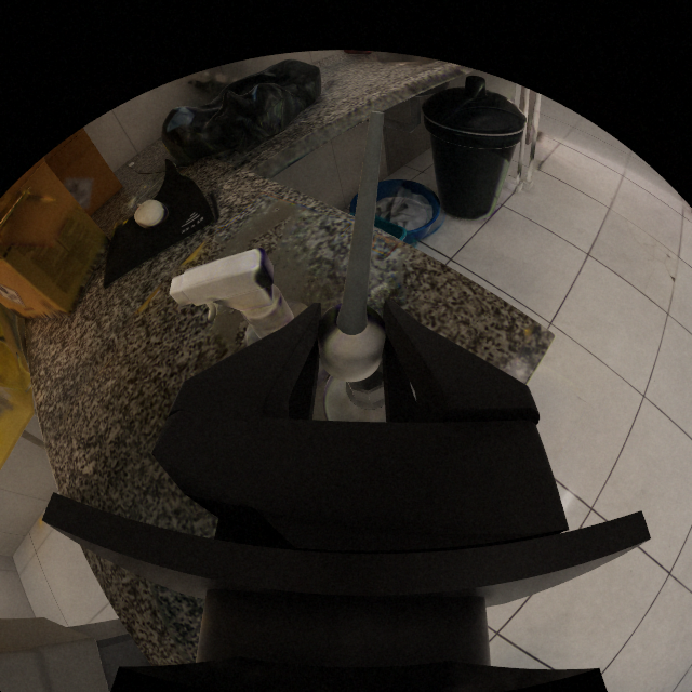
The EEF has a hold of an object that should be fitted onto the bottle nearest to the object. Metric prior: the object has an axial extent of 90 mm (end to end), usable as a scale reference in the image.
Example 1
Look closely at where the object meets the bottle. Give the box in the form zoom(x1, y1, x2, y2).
zoom(210, 220, 430, 440)
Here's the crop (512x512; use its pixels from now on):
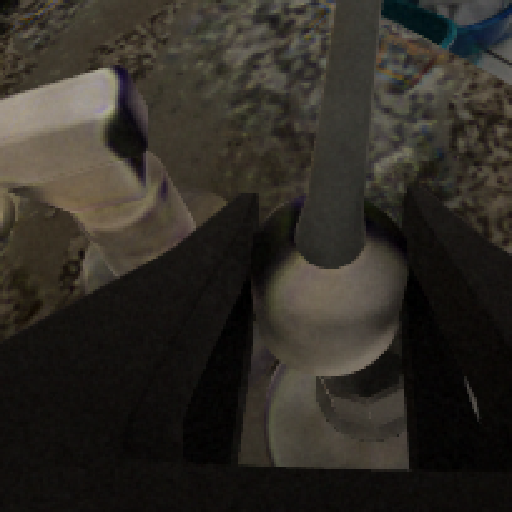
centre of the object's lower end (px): (326, 311)
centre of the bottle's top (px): (364, 355)
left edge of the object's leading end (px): (256, 326)
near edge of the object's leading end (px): (345, 375)
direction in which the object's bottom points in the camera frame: [-0.01, 0.49, 0.87]
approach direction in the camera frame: [0.16, 0.46, 0.87]
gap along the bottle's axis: 16.9 mm
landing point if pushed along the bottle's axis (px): (339, 349)

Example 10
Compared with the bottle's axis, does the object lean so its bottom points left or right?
left

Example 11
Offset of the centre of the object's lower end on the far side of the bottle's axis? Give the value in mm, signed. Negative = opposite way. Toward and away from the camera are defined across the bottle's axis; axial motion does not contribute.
2.7

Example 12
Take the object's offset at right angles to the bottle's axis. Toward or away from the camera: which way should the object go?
Toward the camera
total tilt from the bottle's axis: 10°
